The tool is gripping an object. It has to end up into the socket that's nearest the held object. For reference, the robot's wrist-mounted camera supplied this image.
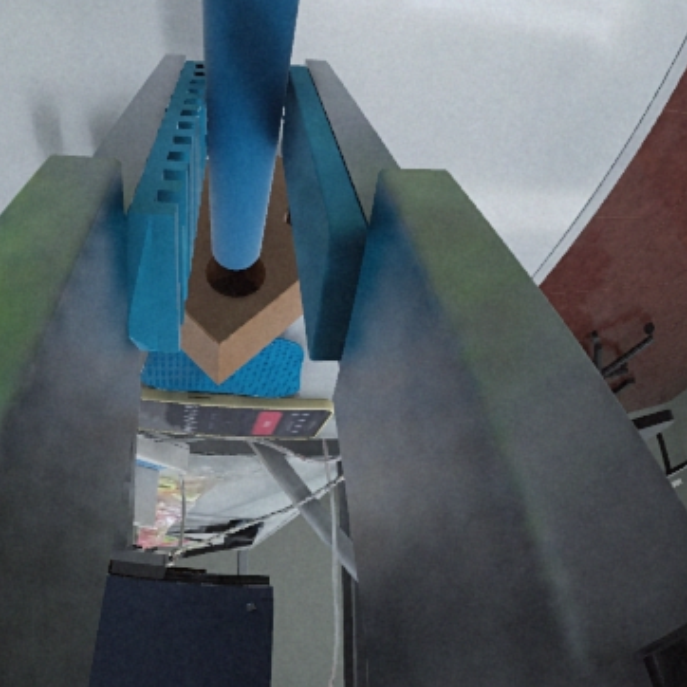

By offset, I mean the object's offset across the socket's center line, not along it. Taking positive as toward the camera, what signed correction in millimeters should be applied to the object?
-4.1 mm
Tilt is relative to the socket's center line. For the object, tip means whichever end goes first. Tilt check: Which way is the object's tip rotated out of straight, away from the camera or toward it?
The tip is rotated 15.2° away from the camera.
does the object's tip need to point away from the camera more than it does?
no
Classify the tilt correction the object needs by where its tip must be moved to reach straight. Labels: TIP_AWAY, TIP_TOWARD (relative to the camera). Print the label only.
TIP_TOWARD
